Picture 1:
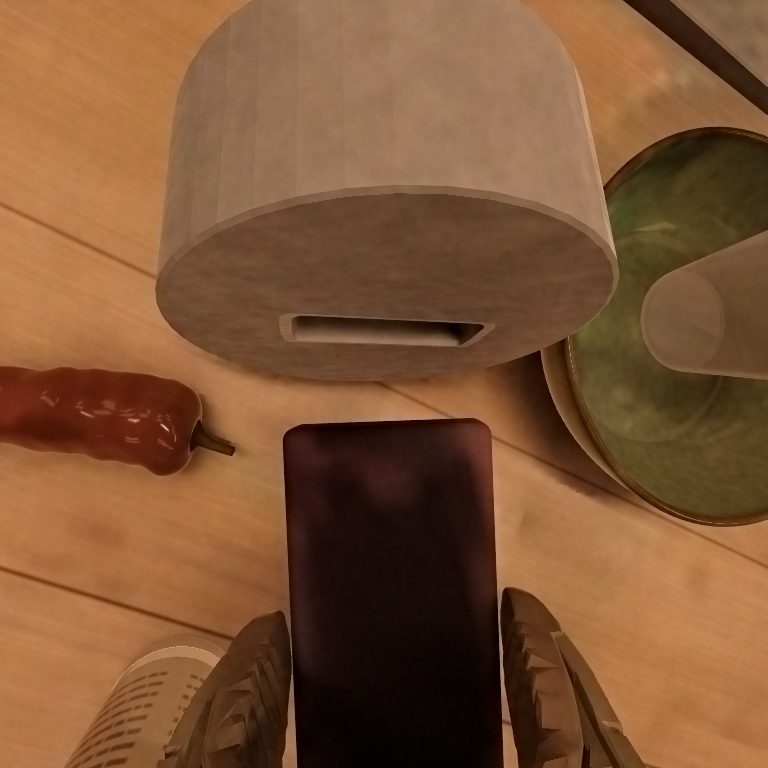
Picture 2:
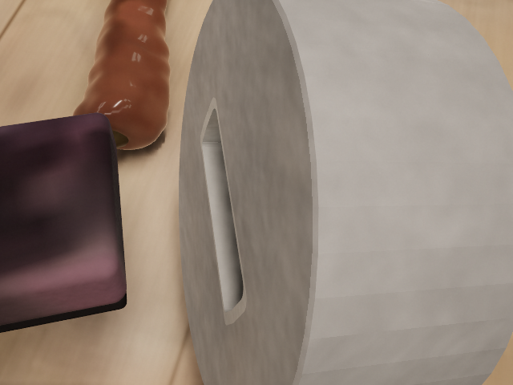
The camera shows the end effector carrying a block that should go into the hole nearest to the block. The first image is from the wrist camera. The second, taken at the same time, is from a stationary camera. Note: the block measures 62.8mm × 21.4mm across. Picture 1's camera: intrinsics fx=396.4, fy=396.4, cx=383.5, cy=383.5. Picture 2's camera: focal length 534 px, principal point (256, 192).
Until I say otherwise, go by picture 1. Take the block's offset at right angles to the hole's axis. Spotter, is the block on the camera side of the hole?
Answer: Yes

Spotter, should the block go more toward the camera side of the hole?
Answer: No

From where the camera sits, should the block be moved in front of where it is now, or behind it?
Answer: behind

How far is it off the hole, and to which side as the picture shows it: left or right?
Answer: 2 mm to the left

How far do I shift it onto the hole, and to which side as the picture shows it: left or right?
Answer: 2 mm to the right

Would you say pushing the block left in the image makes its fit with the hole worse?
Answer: Yes

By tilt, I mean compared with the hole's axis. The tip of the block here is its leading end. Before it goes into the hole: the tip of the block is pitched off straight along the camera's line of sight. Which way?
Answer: Toward the lens

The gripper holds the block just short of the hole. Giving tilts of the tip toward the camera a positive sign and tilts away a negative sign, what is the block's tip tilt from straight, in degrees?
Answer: +14°

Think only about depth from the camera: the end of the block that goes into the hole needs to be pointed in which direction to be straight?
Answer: Away from the camera
